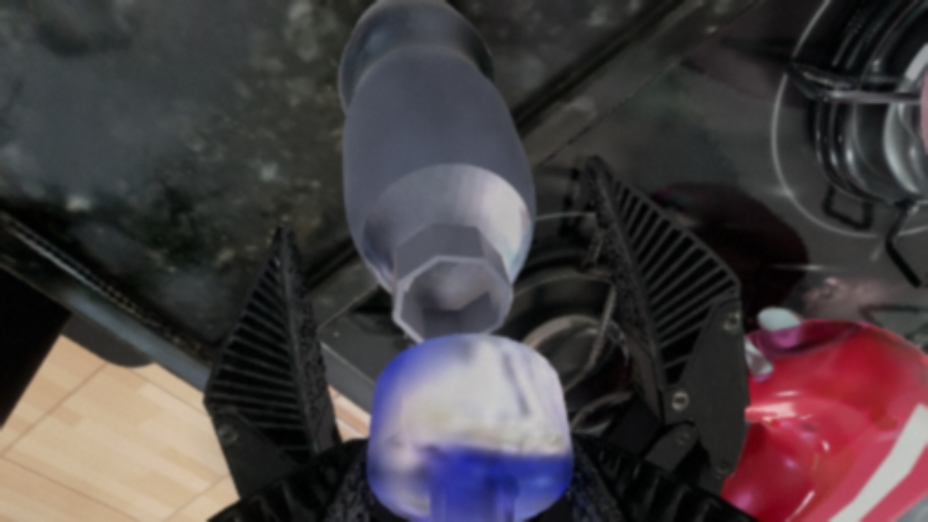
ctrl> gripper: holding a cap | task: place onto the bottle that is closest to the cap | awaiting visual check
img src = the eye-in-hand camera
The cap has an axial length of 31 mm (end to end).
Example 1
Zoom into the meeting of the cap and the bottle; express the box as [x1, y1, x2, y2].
[220, 52, 690, 522]
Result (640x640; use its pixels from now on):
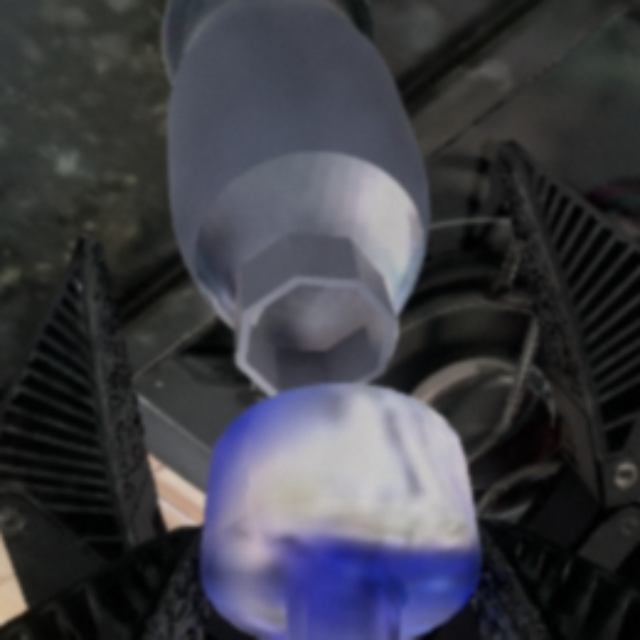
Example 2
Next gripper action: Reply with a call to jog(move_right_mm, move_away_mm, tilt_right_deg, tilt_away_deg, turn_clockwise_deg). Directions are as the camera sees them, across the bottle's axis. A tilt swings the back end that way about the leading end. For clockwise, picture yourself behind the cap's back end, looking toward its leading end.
jog(0.2, 4.0, 6, -5, 0)
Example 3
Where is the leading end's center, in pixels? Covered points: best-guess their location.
[337, 469]
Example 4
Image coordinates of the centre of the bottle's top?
[316, 343]
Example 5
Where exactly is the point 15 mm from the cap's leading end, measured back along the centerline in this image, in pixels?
[341, 583]
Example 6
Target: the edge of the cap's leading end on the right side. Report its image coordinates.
[464, 456]
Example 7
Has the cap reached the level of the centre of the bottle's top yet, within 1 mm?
No
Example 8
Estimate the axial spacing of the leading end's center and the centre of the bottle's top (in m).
0.0296
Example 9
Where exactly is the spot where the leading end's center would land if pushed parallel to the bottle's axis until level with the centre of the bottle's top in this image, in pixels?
[311, 322]
